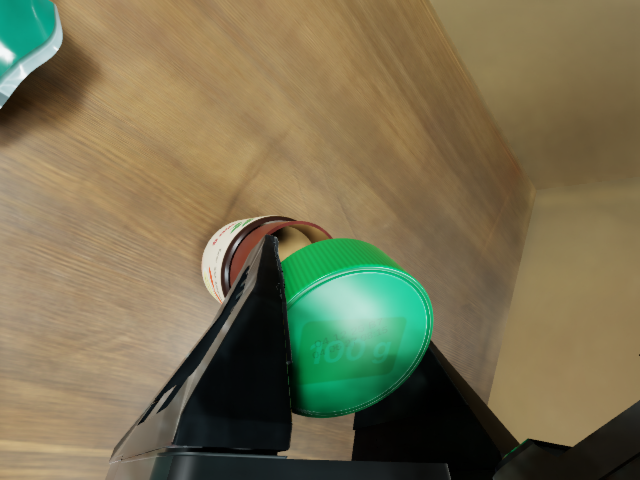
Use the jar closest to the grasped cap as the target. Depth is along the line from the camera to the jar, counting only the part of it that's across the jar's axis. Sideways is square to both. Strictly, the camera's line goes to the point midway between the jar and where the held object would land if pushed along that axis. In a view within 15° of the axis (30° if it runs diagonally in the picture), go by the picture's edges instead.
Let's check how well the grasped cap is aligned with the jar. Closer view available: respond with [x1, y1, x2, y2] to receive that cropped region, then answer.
[190, 150, 520, 480]
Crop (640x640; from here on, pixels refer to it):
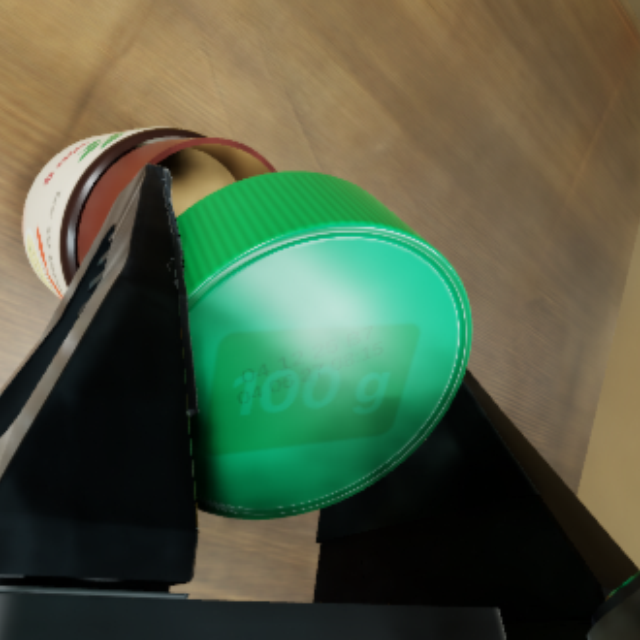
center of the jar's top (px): (213, 248)
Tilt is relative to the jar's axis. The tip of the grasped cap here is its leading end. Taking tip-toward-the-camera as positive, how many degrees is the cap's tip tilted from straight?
-9 degrees
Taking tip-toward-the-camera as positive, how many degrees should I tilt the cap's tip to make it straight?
9 degrees
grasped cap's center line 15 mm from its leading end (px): (299, 354)
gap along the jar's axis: 27 mm
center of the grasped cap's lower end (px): (276, 311)
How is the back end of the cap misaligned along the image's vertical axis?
Tilted down
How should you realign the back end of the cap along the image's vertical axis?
Tilt it up
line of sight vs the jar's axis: 32 deg
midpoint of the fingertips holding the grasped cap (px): (273, 242)
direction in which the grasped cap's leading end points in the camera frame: [-0.28, -0.35, 0.90]
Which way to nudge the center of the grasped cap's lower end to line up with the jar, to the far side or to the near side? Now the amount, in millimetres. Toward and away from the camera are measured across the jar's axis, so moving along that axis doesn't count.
4 mm to the near side
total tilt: 26 deg
